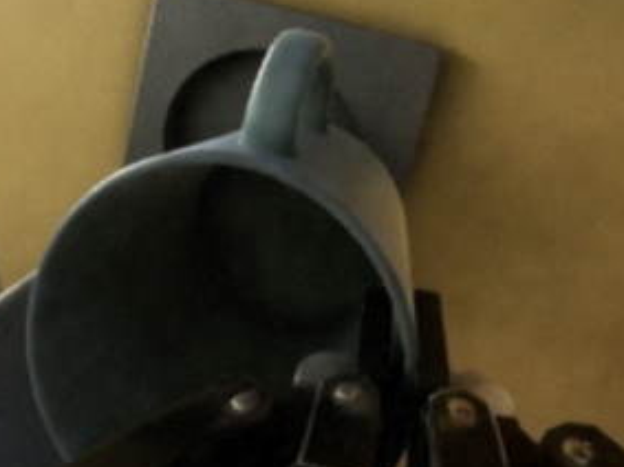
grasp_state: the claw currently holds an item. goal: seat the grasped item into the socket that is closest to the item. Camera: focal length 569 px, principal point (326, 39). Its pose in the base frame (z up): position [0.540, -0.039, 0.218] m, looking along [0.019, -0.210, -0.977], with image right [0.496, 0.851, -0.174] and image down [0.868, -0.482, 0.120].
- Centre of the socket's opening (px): (258, 150)
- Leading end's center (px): (297, 223)
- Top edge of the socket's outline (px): (257, 48)
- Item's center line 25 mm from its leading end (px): (281, 248)

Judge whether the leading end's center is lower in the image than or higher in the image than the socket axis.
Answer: Lower

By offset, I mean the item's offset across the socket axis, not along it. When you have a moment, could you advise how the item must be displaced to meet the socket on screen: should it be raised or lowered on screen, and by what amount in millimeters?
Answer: Raised, 18 mm

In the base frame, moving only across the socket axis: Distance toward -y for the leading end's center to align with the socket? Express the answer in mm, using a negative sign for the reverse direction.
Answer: 10

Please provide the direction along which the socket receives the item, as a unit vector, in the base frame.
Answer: [0.00, 0.00, -1.00]

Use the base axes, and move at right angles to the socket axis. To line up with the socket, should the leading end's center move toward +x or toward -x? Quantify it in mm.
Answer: 27 mm -x

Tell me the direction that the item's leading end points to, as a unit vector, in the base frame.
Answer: [0.09, -0.06, -0.99]

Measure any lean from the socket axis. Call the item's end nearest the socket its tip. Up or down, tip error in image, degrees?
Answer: Down 6°

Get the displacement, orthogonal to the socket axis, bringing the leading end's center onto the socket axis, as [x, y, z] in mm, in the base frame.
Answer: [-27.0, -10.3, 0.0]

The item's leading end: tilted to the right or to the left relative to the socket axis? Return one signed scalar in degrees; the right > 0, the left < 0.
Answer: -1
